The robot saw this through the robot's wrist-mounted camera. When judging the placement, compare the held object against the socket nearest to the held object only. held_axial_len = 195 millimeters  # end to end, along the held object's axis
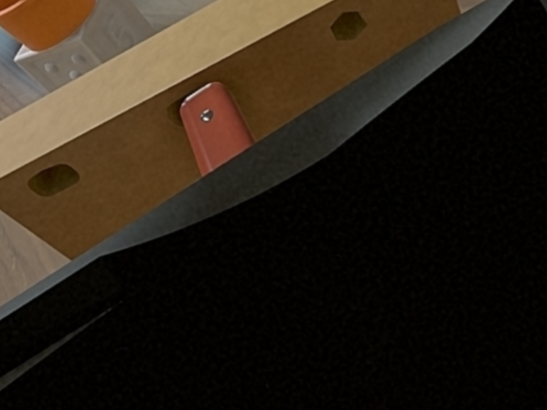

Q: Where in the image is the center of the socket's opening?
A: [192, 107]

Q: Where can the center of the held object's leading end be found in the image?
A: [203, 96]

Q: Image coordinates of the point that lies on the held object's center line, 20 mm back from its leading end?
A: [222, 140]

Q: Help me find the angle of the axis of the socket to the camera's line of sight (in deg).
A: 43°

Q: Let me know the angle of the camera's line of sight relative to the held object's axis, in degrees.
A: 43°

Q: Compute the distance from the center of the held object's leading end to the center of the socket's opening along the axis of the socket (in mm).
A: 3.7 mm

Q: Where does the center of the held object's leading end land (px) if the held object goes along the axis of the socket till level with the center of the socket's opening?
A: [201, 89]

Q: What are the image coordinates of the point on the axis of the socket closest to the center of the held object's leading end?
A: [194, 115]

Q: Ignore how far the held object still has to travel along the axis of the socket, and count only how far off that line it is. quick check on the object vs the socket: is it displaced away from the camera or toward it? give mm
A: toward the camera, 7.2 mm

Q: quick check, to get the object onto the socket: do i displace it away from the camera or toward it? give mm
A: away from the camera, 7.2 mm

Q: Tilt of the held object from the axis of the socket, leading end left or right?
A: Left

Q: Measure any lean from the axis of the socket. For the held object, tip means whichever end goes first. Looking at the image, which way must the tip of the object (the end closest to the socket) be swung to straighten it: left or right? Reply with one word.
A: right
